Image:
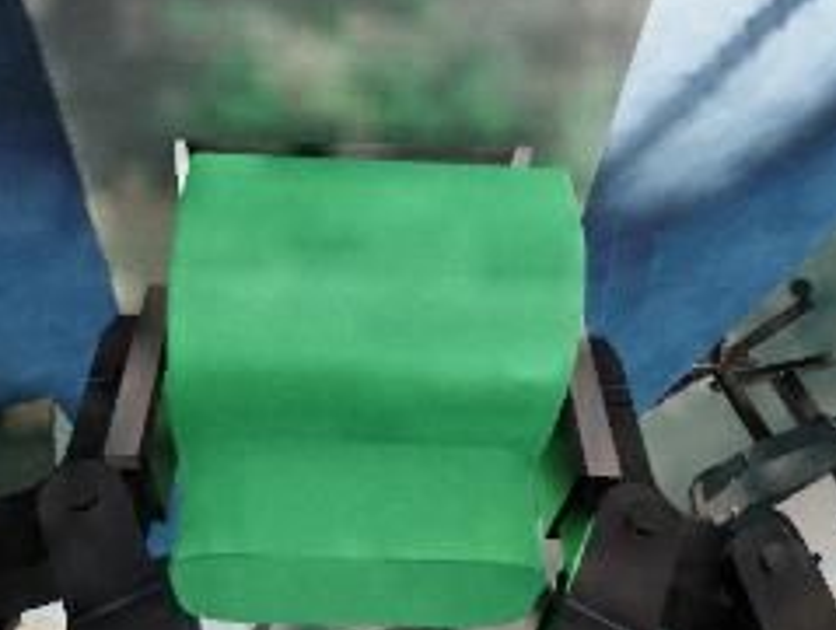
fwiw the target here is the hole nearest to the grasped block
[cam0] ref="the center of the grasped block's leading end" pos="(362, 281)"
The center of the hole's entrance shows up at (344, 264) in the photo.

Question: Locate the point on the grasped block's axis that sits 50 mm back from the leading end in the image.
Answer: (360, 510)
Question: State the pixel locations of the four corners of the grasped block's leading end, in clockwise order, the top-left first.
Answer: (174, 148), (566, 165), (498, 378), (209, 368)
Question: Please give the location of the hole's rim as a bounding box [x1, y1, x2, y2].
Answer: [157, 140, 533, 357]
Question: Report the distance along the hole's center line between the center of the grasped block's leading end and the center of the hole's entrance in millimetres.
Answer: 9.2 mm
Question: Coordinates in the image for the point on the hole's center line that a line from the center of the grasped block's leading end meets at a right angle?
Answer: (344, 296)
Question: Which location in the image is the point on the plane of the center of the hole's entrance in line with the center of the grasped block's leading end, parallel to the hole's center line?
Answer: (361, 249)
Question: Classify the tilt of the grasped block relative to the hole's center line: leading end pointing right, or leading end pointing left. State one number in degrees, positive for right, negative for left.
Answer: 1
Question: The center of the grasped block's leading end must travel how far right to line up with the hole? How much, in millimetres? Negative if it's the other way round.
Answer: -3.7
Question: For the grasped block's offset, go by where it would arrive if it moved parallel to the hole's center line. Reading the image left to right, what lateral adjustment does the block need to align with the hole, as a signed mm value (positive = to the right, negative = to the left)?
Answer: -3.7 mm
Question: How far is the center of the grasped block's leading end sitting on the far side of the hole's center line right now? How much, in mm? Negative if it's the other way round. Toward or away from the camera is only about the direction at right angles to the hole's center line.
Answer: -4.5
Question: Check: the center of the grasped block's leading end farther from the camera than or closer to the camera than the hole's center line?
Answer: closer
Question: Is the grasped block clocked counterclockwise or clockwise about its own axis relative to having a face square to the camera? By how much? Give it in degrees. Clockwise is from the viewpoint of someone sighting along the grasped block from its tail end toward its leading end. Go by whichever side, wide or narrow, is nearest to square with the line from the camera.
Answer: clockwise, 3 degrees
